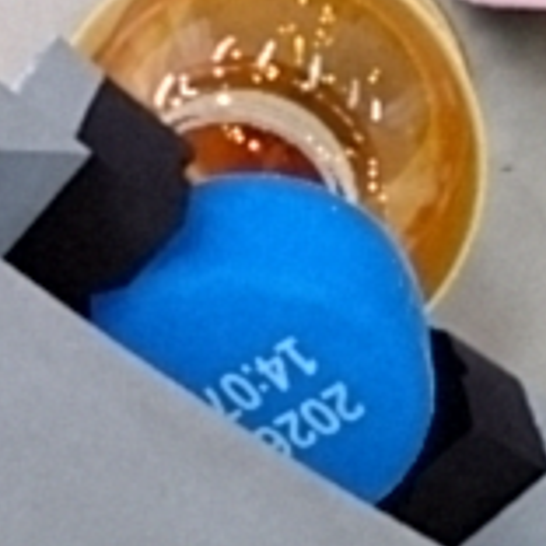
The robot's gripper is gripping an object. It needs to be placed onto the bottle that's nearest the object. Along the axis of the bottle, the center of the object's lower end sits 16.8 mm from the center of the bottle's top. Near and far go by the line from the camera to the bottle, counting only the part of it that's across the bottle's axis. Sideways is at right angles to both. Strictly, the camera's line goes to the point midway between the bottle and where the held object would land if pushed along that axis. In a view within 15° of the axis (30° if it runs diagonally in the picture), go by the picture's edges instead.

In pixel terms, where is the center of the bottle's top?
[228, 229]
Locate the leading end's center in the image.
[252, 319]
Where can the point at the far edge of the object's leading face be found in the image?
[198, 435]
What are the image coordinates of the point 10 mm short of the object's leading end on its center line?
[248, 391]
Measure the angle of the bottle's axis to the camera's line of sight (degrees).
16
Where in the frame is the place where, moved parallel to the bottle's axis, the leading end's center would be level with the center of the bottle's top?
[269, 263]
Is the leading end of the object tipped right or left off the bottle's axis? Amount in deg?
8° left
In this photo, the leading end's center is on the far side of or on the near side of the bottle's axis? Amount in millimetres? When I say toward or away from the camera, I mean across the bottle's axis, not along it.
1.8 mm to the far side
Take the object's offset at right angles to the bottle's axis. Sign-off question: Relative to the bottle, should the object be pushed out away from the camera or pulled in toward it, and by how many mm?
In toward the camera, 1.8 mm
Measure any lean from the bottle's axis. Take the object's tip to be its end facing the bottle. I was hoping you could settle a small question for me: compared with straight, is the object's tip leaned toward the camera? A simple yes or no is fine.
Yes
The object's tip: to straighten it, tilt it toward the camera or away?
Away, by 13°.
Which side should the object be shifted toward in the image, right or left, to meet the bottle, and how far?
Left, 5.1 mm
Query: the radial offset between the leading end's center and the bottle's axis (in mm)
5.4
